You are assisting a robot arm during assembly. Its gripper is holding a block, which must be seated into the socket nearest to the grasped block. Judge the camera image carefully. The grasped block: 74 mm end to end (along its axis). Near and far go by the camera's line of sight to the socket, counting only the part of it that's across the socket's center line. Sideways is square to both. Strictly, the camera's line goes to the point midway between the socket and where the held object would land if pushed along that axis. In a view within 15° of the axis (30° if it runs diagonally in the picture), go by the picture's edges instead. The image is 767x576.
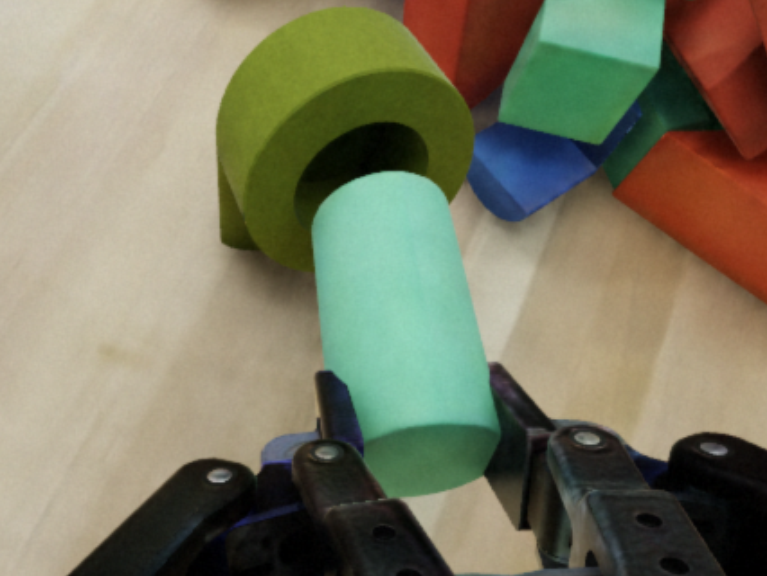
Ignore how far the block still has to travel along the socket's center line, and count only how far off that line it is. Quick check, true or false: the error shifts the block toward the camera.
False
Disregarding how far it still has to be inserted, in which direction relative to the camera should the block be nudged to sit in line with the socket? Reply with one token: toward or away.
toward
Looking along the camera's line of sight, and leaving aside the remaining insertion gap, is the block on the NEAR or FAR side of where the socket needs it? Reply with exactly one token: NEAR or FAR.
FAR
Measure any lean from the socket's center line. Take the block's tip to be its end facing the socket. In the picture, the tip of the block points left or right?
right
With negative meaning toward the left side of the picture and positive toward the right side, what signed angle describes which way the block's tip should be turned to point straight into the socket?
-14°
